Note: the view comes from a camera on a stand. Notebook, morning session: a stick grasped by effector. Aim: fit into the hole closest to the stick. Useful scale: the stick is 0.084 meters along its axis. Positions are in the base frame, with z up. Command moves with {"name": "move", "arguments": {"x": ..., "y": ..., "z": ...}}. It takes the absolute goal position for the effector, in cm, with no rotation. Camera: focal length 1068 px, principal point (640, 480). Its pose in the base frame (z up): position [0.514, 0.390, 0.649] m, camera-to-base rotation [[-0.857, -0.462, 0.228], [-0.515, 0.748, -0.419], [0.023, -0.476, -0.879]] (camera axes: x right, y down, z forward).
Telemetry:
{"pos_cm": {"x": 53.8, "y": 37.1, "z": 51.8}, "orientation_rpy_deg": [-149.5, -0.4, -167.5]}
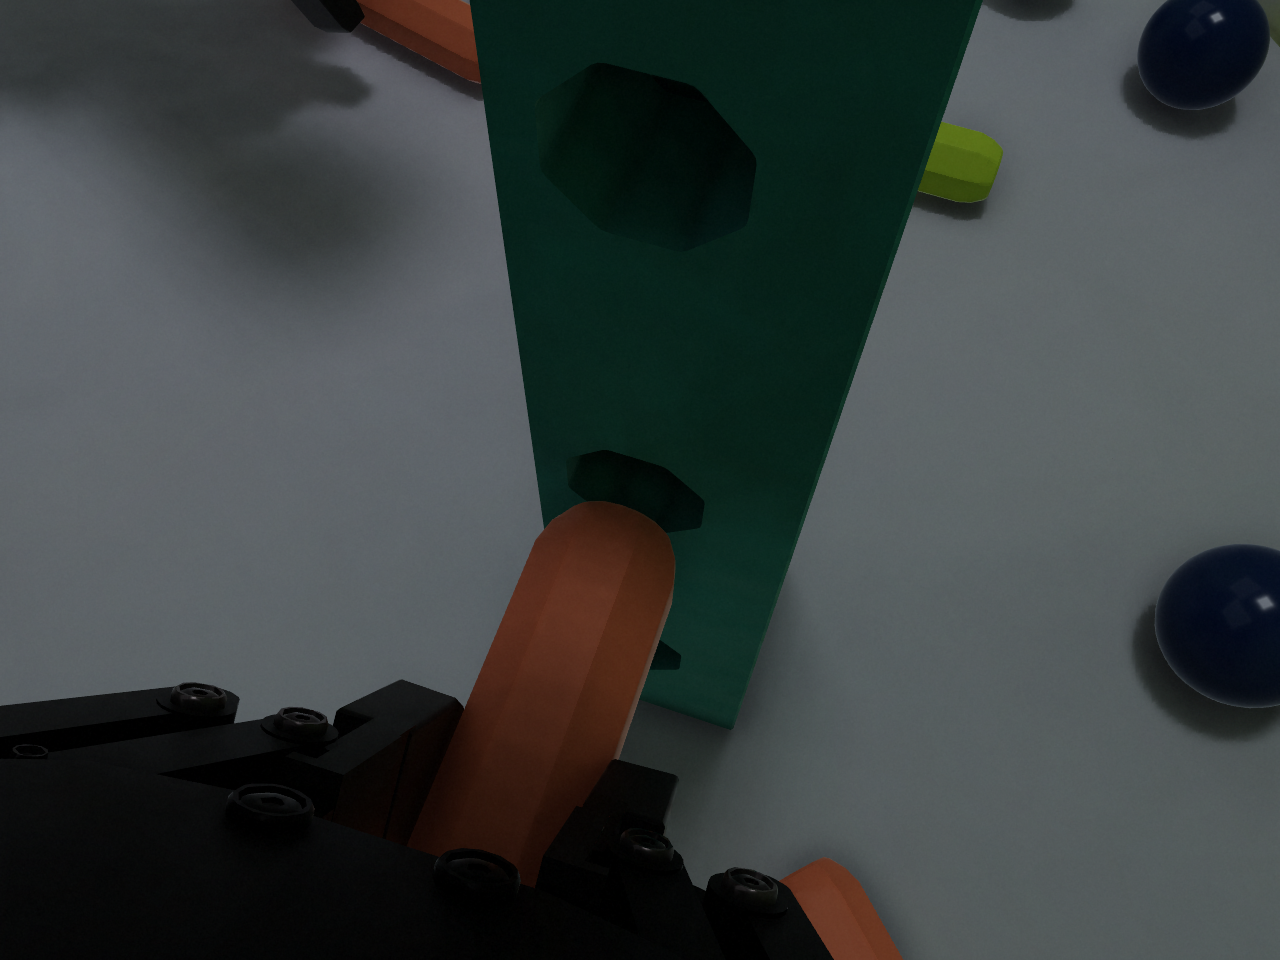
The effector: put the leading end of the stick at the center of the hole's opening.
{"name": "move", "arguments": {"x": 54.0, "y": 36.5, "z": 51.5}}
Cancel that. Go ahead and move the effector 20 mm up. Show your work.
Now at {"x": 53.8, "y": 37.1, "z": 51.8}
Move by {"x": 0.0, "y": 0.0, "z": 2.0}
x: 53.8 + 0.0 = 53.8
y: 37.1 + 0.0 = 37.1
z: 51.8 + 2.0 = 53.8
Answer: {"name": "move", "arguments": {"x": 53.8, "y": 37.1, "z": 53.8}}
